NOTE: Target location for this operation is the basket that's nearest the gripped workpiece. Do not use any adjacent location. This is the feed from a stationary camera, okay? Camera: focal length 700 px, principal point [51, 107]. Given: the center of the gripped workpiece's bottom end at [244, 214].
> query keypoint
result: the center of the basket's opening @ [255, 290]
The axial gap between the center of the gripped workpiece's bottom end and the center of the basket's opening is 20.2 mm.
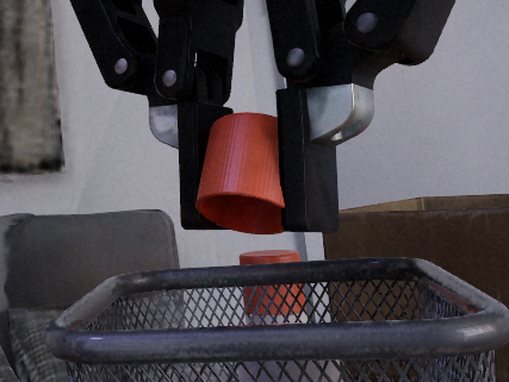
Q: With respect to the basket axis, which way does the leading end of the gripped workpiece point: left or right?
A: Left

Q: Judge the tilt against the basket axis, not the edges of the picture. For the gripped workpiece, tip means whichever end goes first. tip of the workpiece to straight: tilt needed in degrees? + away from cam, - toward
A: +27°

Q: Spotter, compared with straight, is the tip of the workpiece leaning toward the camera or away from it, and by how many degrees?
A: Toward the camera, 27°
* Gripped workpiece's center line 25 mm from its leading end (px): [256, 136]
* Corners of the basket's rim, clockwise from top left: [47, 331], [122, 274], [406, 261], [502, 319]
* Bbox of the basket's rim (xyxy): [47, 261, 502, 331]
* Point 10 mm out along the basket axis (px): [251, 252]
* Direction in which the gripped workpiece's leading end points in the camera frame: [-0.27, 0.84, -0.47]
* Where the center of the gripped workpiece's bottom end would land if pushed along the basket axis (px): [253, 290]
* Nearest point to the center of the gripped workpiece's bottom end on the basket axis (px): [247, 214]
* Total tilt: 30°
